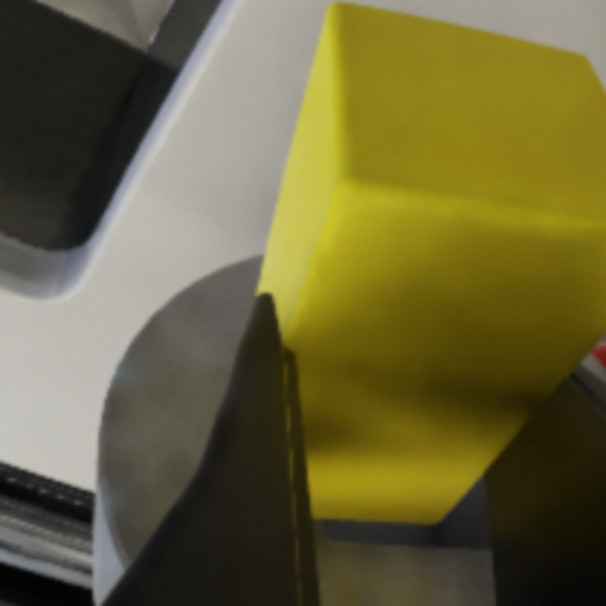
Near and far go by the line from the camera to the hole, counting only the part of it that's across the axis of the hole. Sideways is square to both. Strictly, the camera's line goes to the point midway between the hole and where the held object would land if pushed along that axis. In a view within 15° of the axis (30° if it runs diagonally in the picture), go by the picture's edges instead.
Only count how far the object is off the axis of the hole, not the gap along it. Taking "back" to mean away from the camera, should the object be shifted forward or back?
back
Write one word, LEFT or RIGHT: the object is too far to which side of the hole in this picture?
LEFT
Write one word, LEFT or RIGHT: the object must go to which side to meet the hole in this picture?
RIGHT
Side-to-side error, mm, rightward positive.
-13.1 mm
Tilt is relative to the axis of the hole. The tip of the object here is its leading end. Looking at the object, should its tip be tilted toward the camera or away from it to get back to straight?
toward
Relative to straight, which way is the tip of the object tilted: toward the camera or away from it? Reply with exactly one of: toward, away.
away
